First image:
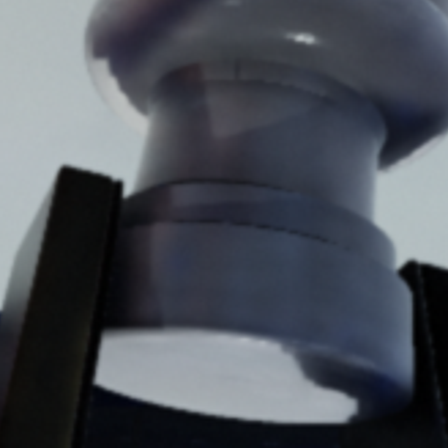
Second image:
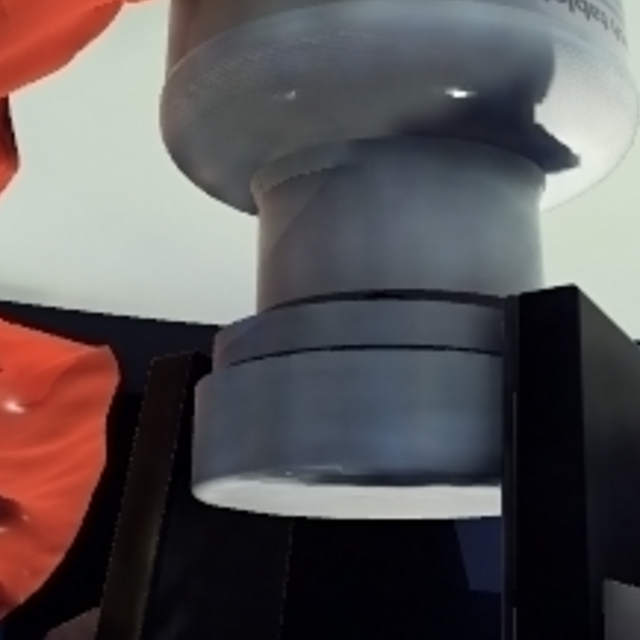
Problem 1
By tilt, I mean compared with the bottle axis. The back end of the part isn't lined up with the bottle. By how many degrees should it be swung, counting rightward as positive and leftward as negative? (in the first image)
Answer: -2°
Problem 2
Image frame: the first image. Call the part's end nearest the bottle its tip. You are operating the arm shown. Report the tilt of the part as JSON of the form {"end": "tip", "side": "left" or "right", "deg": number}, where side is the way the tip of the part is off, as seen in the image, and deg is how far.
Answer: {"end": "tip", "side": "left", "deg": 2}
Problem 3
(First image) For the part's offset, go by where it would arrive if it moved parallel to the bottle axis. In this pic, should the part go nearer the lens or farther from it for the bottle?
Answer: Farther
